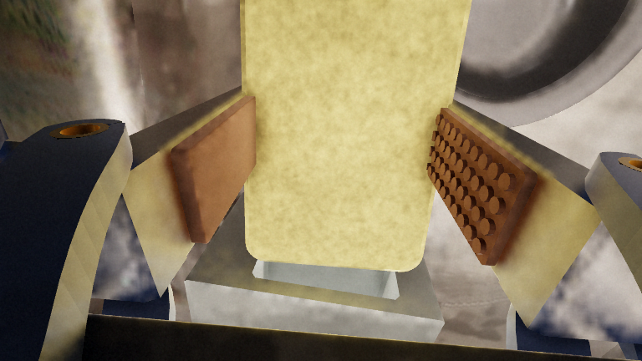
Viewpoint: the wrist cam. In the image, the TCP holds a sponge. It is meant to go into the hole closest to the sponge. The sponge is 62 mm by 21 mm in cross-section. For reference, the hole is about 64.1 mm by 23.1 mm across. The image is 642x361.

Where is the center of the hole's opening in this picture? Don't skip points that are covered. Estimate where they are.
[326, 267]
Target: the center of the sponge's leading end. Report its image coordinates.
[332, 253]
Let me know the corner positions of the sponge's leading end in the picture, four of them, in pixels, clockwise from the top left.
[265, 235], [399, 245], [413, 275], [251, 262]
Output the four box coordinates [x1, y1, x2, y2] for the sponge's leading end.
[251, 235, 413, 275]
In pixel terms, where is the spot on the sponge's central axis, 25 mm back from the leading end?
[337, 192]
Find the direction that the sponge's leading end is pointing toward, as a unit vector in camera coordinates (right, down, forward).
[-0.06, 0.96, 0.29]
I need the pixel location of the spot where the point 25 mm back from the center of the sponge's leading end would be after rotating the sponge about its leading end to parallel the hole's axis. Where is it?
[342, 199]
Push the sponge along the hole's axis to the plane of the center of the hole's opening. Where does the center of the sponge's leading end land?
[325, 289]
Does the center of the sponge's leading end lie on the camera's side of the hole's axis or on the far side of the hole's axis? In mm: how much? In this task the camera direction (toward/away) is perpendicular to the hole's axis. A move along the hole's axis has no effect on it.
11.8 mm to the camera's side
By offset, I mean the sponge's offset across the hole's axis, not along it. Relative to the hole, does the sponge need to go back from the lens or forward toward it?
Back from the lens, 11.8 mm.
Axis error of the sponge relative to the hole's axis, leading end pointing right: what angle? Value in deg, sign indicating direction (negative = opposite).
+5
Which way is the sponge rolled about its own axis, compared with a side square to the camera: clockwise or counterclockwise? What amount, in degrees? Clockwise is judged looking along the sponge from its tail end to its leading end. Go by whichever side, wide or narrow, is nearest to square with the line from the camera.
2 deg counterclockwise
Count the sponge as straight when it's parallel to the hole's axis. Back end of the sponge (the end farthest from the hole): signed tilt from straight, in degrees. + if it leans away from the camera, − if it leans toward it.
12°
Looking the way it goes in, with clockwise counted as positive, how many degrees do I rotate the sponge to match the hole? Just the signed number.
+2
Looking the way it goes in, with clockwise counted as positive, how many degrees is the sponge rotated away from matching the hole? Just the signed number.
-2
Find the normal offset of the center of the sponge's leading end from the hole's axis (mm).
11.8
